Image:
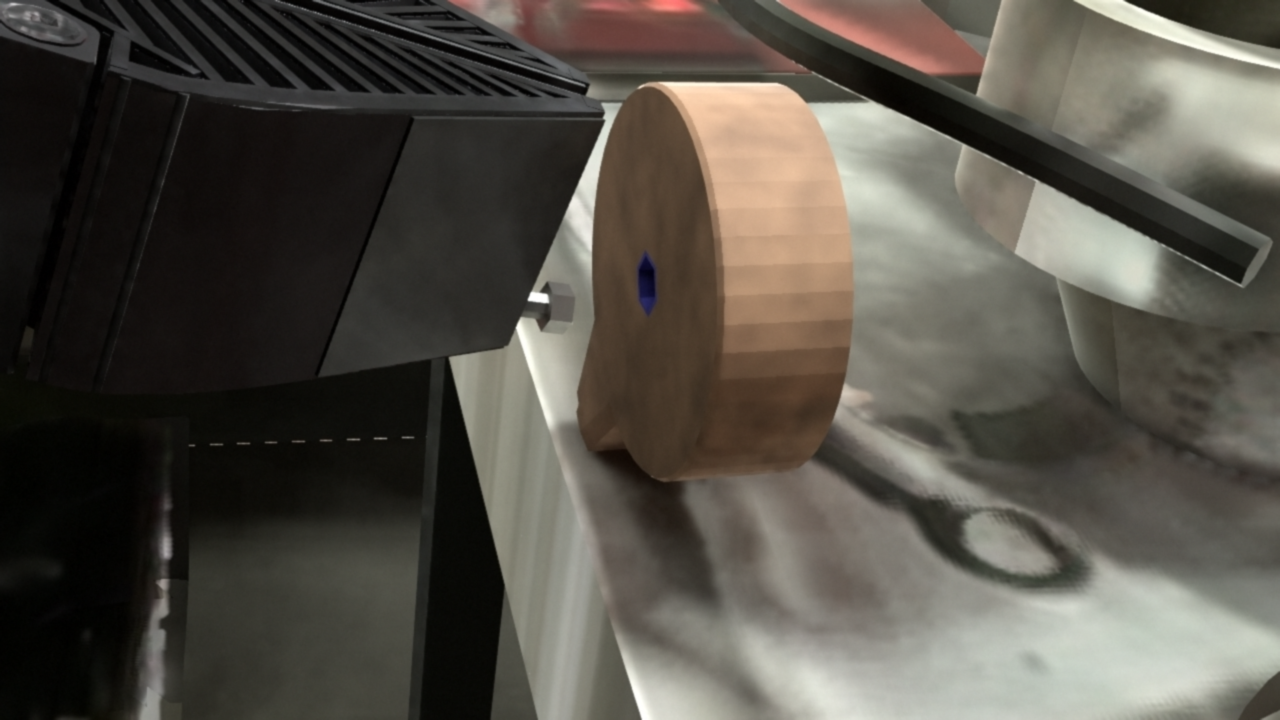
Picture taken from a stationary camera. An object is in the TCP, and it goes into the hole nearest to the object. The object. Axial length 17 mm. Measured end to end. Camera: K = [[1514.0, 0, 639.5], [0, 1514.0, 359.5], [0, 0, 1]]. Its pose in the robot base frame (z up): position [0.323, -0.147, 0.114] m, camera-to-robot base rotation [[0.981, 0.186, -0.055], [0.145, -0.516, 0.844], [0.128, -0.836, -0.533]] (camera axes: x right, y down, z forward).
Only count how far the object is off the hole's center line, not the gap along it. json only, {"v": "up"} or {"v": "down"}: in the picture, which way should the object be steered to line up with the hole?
{"v": "up"}

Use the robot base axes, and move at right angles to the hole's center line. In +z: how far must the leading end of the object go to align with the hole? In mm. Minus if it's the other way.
-3

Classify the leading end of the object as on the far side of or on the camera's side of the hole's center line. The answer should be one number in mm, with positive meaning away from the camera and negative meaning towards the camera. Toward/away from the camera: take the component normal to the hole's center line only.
-9

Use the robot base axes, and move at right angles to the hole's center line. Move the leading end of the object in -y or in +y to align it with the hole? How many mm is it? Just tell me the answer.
8 mm +y

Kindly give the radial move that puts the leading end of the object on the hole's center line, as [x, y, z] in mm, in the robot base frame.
[-3.7, 8.0, -2.6]

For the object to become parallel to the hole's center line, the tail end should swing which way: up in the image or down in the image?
down

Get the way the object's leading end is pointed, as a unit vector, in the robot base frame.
[0.89, 0.41, -0.19]

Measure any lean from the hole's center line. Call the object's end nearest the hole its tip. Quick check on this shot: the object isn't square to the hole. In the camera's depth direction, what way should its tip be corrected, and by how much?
Toward the camera, 6°

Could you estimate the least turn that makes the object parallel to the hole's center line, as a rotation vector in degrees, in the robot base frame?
[5, -10, 0]
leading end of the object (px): (566, 309)
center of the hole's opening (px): (646, 283)
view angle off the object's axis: 69°
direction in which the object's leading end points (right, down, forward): [0.91, 0.11, 0.40]
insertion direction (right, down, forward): [0.95, -0.05, 0.31]
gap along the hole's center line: 12 mm
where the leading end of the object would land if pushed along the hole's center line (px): (674, 304)
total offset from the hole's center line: 9 mm
